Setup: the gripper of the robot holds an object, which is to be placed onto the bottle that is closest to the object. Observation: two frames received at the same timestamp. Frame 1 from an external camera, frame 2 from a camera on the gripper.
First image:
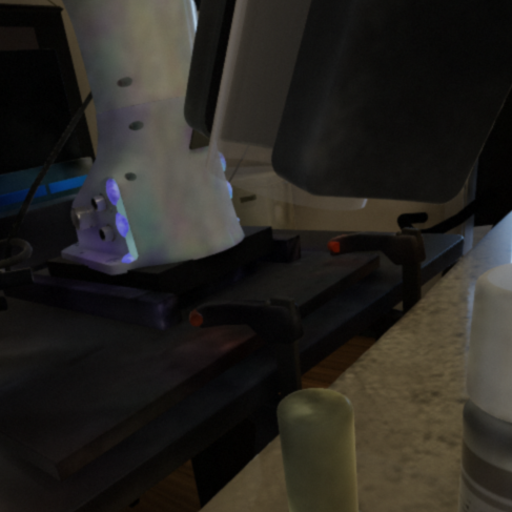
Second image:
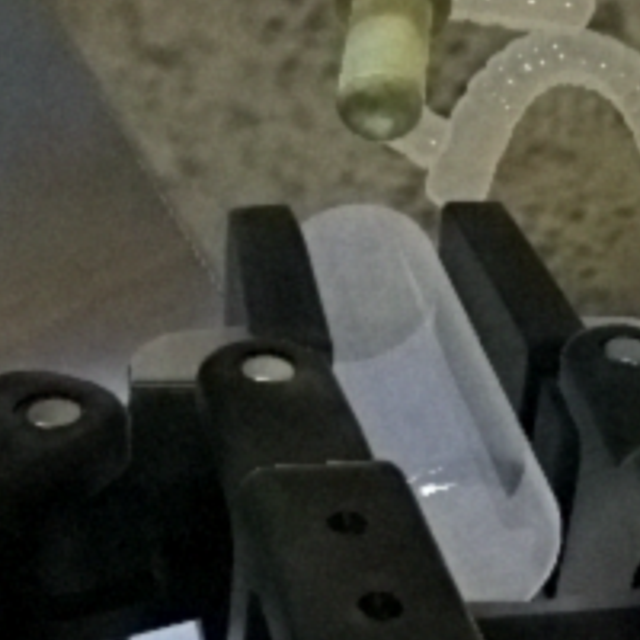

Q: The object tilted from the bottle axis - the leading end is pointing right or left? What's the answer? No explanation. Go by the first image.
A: Left
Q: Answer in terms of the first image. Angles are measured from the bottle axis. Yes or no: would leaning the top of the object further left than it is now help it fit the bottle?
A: yes
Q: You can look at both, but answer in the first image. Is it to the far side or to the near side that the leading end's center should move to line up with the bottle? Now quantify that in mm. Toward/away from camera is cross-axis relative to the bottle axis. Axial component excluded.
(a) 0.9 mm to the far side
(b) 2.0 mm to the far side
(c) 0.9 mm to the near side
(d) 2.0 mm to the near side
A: a
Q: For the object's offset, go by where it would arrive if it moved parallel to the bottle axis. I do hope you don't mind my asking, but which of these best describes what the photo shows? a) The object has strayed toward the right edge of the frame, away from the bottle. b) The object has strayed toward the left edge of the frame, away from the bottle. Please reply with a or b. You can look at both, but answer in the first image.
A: b
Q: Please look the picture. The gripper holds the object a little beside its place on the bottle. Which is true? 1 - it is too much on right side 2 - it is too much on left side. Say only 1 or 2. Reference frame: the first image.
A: 2
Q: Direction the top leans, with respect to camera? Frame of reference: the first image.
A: Toward the camera.
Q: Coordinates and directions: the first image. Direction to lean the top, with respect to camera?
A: Away from the camera.
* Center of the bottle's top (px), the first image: (313, 403)
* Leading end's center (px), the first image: (285, 182)
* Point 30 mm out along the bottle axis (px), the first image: (298, 213)
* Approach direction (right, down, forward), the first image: [0.16, 0.89, 0.42]
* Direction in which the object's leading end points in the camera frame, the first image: [-0.19, 0.82, 0.54]
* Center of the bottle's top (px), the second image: (378, 110)
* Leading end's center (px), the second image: (352, 284)
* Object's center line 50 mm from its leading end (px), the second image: (445, 526)
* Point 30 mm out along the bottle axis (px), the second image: (357, 250)
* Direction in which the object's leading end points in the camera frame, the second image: [-0.02, -0.37, 0.93]
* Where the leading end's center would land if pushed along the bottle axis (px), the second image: (378, 120)
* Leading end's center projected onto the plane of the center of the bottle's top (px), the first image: (304, 407)
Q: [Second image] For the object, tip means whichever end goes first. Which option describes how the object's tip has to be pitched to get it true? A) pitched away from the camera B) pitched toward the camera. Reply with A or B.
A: B
